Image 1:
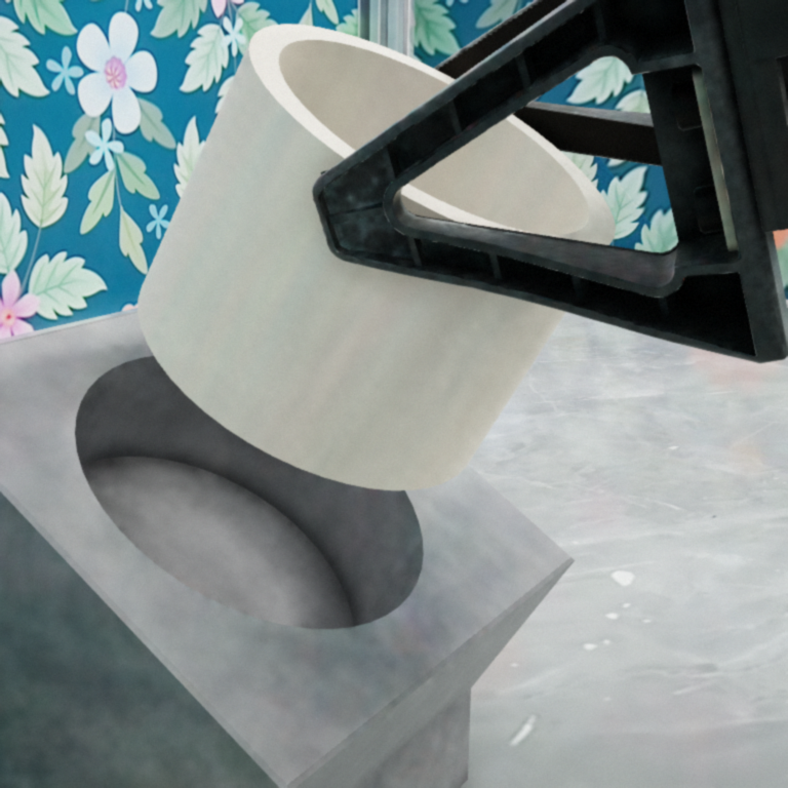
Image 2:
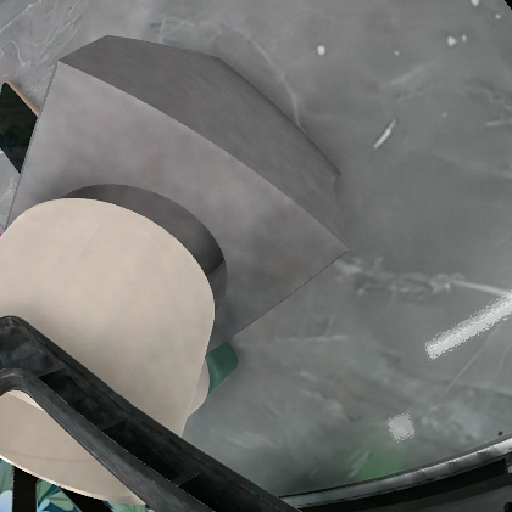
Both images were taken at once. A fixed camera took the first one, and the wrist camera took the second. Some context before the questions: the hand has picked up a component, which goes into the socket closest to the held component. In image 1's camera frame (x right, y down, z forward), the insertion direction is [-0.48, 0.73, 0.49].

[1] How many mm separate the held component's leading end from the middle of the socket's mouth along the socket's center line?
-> 26 mm
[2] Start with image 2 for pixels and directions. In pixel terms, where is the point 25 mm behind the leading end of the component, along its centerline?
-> (72, 351)
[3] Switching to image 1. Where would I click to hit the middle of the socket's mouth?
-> (258, 480)
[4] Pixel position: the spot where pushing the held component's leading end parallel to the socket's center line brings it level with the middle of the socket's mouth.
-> (262, 449)
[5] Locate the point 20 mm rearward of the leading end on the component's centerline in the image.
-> (353, 289)
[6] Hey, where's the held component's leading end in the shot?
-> (313, 362)
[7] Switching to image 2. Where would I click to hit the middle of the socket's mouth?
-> (127, 271)
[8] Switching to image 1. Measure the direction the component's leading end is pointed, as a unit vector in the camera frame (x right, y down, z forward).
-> [-0.45, 0.76, 0.47]
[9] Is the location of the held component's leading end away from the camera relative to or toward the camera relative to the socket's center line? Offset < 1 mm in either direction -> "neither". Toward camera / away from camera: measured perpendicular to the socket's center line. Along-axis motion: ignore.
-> Away
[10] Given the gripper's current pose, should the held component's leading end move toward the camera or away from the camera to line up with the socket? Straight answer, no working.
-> Toward
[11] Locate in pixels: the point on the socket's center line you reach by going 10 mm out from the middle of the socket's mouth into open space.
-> (277, 447)
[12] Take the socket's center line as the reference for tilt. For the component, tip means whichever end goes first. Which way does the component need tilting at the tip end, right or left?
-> Left
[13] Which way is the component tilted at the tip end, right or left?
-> Right
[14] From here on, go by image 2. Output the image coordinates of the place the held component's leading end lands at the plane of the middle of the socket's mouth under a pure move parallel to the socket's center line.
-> (122, 249)
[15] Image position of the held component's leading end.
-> (101, 296)
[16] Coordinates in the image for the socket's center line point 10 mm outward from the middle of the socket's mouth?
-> (120, 287)
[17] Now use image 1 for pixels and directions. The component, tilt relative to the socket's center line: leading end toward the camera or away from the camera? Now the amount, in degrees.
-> 1 deg toward
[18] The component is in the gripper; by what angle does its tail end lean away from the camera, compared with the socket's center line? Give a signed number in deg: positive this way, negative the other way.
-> 1
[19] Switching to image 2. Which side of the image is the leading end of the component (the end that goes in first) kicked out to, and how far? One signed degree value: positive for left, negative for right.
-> -2°
